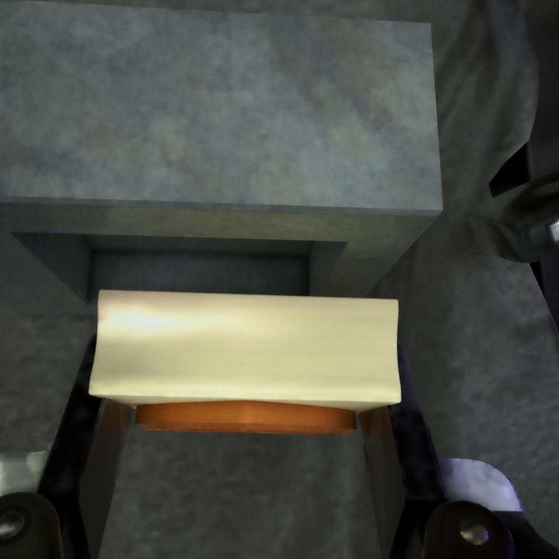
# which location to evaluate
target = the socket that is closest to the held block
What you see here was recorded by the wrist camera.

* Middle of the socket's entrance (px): (192, 279)
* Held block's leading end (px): (249, 322)
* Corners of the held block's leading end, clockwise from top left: (98, 288), (398, 298), (350, 344), (146, 338)
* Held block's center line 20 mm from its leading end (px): (246, 419)
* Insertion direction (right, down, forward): [0.01, -0.97, 0.25]
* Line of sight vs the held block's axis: 78.9°
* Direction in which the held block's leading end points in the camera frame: [0.02, -0.96, 0.26]
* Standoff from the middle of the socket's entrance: 6.4 mm
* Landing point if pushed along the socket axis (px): (250, 292)
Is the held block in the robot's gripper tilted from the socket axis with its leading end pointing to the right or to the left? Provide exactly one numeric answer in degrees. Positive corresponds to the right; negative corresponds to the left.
1.0
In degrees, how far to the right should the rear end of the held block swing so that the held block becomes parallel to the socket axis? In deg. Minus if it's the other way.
1.0
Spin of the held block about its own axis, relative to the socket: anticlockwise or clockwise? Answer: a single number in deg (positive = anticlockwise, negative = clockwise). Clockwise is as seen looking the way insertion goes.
1.4
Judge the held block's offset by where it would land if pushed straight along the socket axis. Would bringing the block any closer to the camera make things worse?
No
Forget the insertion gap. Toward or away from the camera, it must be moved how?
Toward the camera
